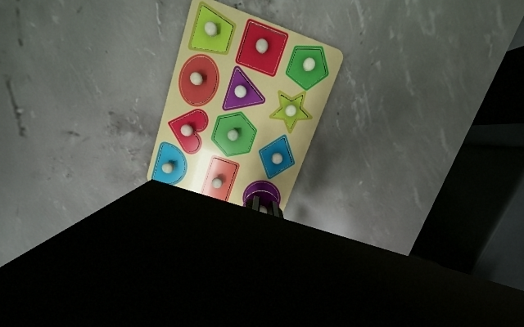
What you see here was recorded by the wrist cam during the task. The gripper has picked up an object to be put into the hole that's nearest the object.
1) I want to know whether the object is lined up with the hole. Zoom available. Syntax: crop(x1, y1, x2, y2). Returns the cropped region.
crop(210, 160, 310, 260)
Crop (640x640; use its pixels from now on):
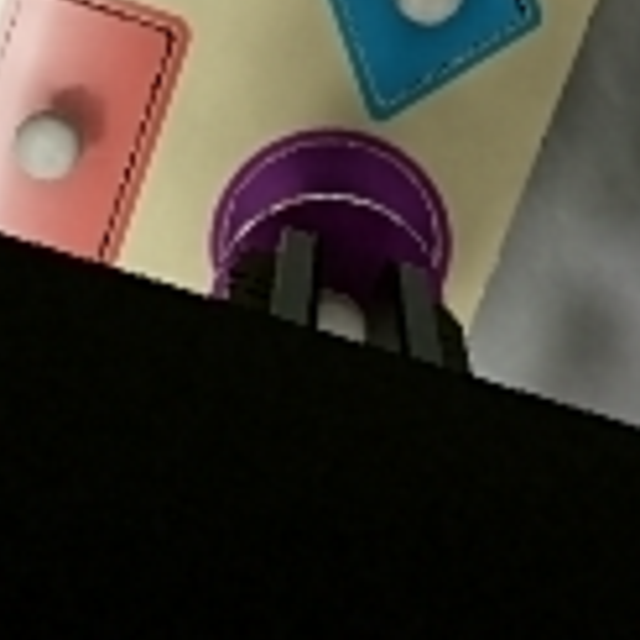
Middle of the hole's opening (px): (330, 246)
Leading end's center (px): (326, 309)
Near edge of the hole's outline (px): (330, 142)
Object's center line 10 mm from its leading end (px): (328, 329)
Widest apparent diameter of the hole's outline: 213 px
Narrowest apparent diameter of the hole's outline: 202 px
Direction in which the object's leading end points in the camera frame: [-0.04, -0.08, 1.00]
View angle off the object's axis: 19°
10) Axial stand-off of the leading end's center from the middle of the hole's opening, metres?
Can't tell exactly at this size: probably 0.006 to 0.030 m. A closer look would settle it.
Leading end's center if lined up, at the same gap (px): (331, 299)
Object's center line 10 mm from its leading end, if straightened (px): (326, 333)
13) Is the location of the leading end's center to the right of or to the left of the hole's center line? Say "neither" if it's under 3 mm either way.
neither
